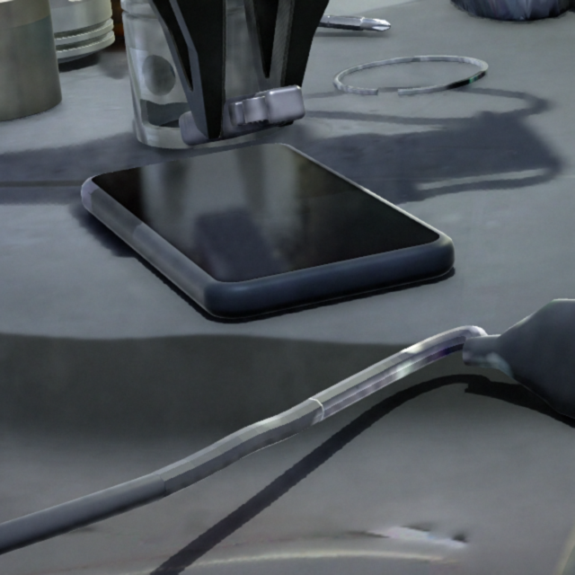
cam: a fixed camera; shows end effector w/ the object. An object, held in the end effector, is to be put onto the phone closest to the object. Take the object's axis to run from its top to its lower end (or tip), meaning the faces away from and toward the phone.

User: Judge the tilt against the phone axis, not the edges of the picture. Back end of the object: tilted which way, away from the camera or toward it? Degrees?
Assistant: Away from the camera, 15°
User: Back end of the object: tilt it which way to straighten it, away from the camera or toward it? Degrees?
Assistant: Toward the camera, 15°
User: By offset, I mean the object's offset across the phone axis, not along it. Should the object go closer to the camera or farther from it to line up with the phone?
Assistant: Closer
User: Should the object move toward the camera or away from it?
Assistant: toward
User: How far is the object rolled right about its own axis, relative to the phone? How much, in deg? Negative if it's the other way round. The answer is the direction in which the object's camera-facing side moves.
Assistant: -1
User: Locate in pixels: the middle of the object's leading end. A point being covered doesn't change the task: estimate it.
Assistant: x=242, y=133
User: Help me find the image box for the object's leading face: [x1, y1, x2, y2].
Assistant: [187, 119, 306, 146]
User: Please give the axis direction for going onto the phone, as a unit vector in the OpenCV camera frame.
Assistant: [0.10, 0.95, 0.31]
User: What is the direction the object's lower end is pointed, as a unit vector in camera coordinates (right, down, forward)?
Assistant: [0.18, 0.98, 0.05]
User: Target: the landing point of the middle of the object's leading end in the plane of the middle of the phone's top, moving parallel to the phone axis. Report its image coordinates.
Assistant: x=249, y=200
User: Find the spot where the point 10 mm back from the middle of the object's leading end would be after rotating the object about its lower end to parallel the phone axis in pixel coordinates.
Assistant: x=239, y=102
